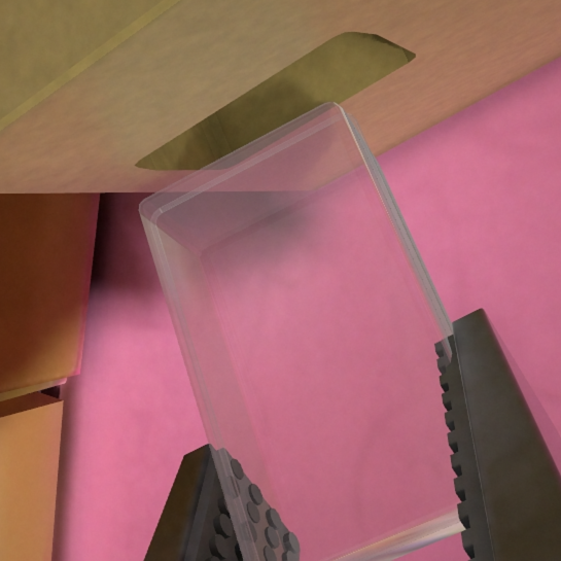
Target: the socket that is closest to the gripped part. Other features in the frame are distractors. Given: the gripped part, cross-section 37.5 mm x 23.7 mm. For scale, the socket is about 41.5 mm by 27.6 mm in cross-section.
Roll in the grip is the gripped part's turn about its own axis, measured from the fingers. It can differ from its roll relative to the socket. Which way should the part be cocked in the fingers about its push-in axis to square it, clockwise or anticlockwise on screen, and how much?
anticlockwise, 5°
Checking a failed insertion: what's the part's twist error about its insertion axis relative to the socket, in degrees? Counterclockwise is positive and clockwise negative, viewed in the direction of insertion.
-16°
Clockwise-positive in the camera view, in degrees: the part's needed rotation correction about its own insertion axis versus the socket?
-16°
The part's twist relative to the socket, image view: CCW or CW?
CW
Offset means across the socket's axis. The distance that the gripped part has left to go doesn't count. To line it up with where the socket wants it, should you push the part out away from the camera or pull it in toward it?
Pull in
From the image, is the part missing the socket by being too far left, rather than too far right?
Yes
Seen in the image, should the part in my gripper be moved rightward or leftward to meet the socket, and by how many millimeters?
Rightward, 6.9 mm
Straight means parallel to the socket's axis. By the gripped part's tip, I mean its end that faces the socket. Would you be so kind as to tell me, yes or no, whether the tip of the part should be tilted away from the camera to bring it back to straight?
No
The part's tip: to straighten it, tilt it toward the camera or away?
Toward, by 19°.
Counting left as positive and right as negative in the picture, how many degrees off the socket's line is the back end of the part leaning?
2°
